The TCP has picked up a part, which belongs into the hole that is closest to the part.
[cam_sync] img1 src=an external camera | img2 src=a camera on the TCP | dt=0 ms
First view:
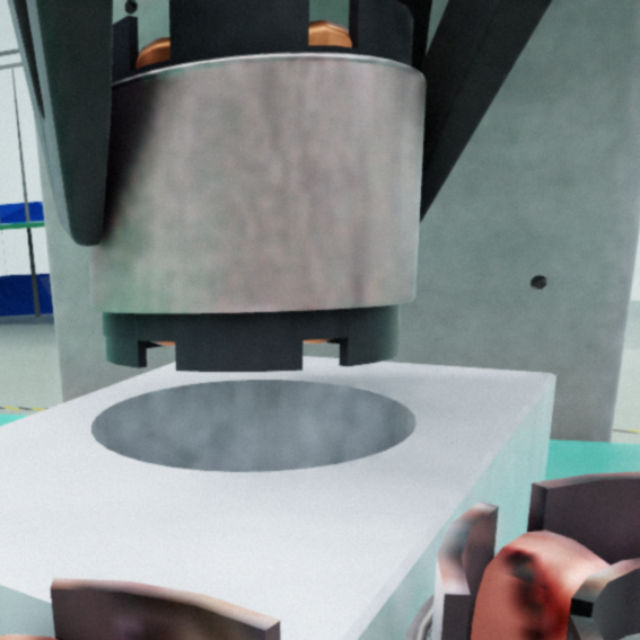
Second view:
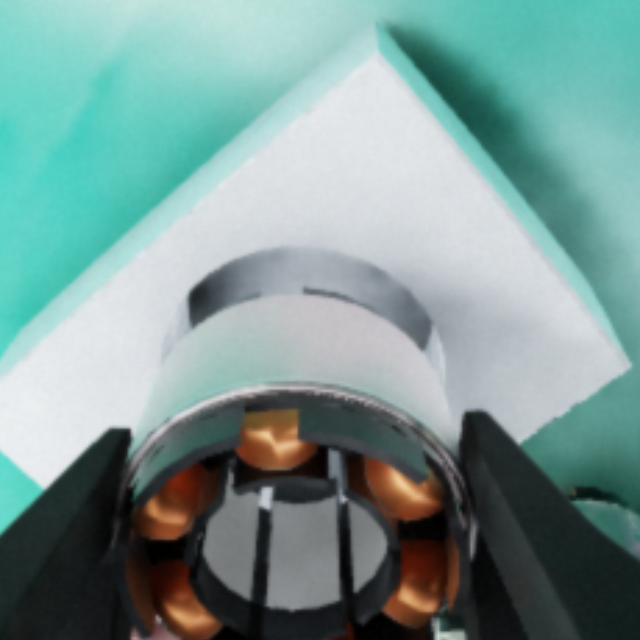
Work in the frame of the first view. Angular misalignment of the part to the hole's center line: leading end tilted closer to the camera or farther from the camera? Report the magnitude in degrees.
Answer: Closer, 5 degrees
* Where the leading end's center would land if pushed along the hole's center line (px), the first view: [247, 416]
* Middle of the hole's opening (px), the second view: [301, 378]

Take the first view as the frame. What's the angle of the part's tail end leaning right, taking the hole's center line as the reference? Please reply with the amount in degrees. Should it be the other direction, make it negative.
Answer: 1
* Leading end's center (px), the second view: [297, 411]
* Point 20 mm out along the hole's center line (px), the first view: [244, 279]
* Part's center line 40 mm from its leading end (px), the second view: [292, 578]
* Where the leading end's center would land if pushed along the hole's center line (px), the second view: [301, 379]
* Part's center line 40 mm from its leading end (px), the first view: [247, 52]
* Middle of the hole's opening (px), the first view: [247, 416]
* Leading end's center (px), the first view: [246, 353]
